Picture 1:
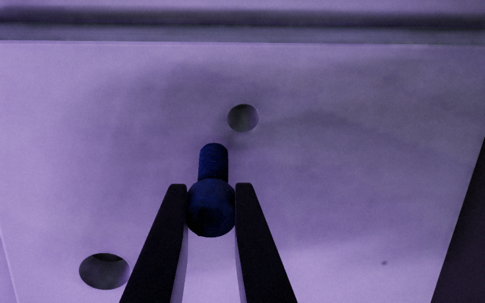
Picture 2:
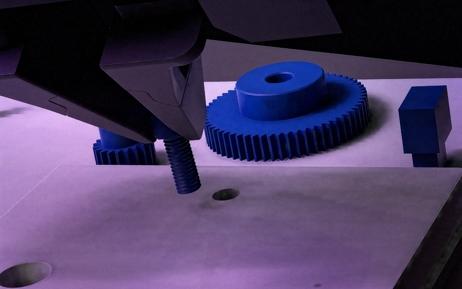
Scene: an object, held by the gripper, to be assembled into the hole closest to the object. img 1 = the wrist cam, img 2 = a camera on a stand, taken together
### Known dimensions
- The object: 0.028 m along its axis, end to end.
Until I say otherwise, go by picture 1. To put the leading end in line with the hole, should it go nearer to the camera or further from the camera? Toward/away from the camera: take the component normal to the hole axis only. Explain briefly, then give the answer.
Picture 1: leading end at (213, 153), hole at (243, 118)
Picture 2: leading end at (189, 188), hole at (226, 194)
Let g be the gap along the axis, d the offset away from picture 1's camera, and s the offset to the right in picture 1
s ≈ -9.7 mm
In picture 1 it looks 8.2 mm out along the axis: 0.49 g + 0.87 d + 0.05 s = 8.2
In picture 2 it looks 3.8 mm out along the axis: 0.92 g - 0.38 d - 0.12 s = 3.8
Solving: g = 5.7 mm, d = 6.8 mm
Answer: Nearer
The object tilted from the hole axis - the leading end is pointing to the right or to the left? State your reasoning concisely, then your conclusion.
Leading end at (213, 153)
20 mm back along its center line: (211, 196)
If it were straight, that would be at (217, 196)
The difference has a component of 5.9 px to the left
At about 3.96 px/mm, that's 5.9 / 3.96 = 1.5 mm
Its tail end leans asin(1.5 / 20) = 4° that way, so its leading end points to the right
Answer: Right
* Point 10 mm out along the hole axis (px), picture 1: (246, 136)
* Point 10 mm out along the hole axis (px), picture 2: (220, 166)
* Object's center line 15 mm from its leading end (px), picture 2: (177, 146)
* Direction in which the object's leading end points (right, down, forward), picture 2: [0.23, 0.91, 0.34]
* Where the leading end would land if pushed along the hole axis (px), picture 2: (192, 204)
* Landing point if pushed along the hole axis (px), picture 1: (213, 143)
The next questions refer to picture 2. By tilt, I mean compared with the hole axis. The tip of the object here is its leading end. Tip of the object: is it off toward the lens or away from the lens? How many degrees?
Toward the lens, 2°
